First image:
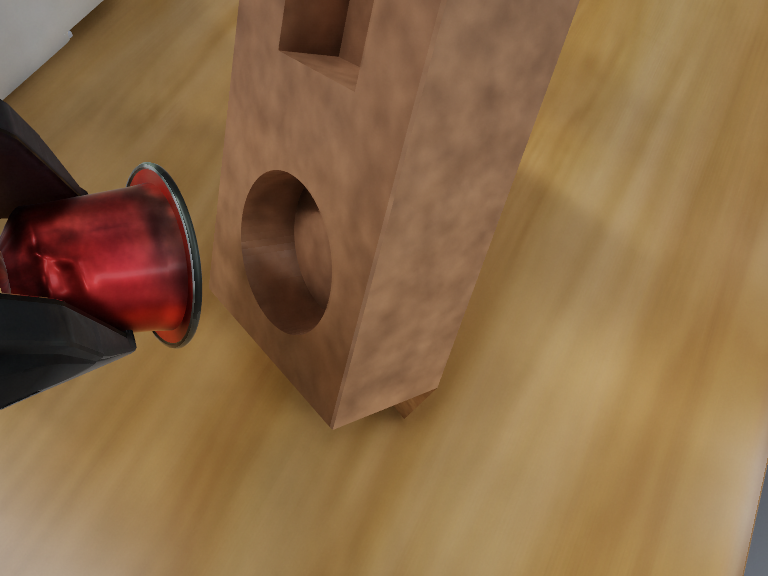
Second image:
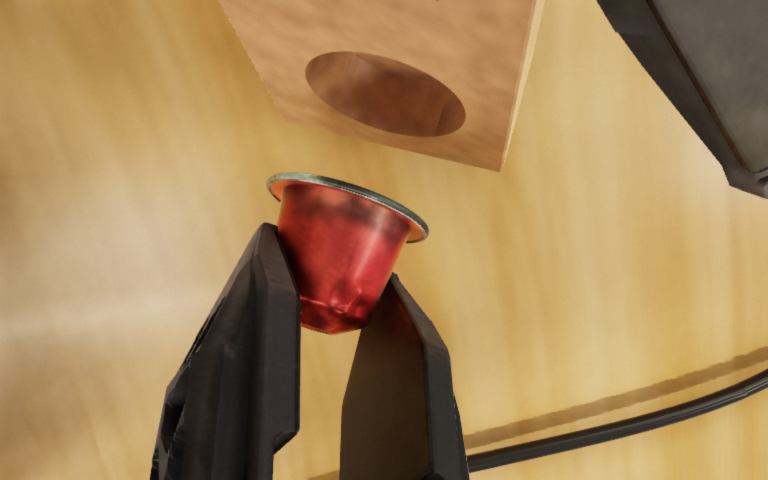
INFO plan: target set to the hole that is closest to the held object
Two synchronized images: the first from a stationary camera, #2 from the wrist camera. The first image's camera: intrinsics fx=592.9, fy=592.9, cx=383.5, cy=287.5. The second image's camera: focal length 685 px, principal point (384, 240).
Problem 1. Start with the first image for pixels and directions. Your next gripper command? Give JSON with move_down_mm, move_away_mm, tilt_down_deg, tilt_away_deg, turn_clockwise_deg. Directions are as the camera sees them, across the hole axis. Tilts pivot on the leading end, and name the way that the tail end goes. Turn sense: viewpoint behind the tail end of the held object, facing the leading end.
{"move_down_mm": 3.1, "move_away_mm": 2.7, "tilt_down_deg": 0, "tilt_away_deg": -1, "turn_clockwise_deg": 0}
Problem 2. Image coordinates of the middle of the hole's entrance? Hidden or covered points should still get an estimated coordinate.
(282, 254)
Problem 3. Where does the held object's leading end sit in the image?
(163, 256)
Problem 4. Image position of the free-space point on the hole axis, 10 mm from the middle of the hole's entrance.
(243, 260)
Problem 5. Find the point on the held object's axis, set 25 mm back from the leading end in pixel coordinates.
(20, 276)
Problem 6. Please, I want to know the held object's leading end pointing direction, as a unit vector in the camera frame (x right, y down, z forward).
[0.75, -0.17, 0.64]
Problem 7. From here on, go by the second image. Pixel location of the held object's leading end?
(348, 206)
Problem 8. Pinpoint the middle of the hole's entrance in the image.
(384, 98)
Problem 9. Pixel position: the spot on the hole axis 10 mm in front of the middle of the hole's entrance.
(372, 136)
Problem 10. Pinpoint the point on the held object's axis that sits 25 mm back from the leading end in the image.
(313, 315)
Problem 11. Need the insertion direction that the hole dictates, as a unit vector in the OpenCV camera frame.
[0.28, -0.93, 0.23]
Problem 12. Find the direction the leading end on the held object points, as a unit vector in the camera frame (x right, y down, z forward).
[0.29, -0.93, 0.22]
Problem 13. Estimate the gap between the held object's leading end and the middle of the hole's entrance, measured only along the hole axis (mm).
28.7 mm
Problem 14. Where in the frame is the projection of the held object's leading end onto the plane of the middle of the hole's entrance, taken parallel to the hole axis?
(385, 90)
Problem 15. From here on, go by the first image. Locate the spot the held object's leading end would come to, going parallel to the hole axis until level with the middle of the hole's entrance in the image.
(285, 240)
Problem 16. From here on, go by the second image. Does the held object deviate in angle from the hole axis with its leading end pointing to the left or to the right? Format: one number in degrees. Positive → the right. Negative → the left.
0
